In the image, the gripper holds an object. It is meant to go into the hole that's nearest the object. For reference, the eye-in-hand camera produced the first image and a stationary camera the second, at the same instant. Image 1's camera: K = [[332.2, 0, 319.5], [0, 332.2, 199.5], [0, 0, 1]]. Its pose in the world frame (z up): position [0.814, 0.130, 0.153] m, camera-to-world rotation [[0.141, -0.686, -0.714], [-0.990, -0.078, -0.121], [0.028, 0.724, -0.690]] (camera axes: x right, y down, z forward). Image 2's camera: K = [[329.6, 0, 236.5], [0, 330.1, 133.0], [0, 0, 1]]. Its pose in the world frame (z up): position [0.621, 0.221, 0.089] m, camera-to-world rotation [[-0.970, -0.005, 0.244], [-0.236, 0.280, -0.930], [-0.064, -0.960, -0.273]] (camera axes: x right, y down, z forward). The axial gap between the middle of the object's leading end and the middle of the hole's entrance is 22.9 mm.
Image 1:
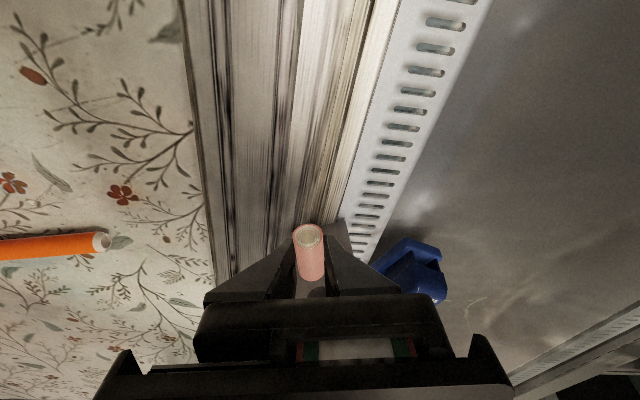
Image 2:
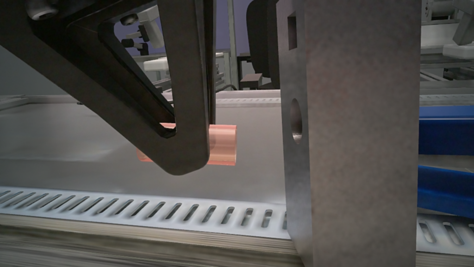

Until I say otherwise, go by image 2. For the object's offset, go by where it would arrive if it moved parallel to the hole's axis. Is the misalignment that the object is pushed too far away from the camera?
Yes
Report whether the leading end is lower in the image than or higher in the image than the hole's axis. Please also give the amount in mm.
Lower, 7 mm
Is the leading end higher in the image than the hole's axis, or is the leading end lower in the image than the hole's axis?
Lower
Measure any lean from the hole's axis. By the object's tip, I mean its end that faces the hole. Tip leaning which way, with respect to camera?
Toward the camera.
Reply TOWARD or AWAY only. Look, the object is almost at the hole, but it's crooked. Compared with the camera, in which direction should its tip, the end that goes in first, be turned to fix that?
AWAY
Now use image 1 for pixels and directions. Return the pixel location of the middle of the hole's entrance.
x=320, y=299
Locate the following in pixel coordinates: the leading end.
x=311, y=269
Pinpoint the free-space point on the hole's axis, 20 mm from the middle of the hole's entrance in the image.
x=314, y=282
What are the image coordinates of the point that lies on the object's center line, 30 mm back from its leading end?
x=308, y=241
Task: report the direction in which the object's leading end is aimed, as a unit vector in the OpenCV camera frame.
[0.04, 0.63, 0.78]
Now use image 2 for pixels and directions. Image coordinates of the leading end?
x=235, y=145
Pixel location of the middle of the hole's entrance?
x=295, y=121
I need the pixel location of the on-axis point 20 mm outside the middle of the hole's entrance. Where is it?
x=242, y=125
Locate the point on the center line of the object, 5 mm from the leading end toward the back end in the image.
x=222, y=144
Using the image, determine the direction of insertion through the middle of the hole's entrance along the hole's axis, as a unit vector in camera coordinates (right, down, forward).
[0.99, -0.08, 0.07]
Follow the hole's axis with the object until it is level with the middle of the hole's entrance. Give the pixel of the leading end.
x=296, y=140
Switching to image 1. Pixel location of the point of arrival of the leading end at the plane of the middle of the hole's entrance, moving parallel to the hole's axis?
x=319, y=288
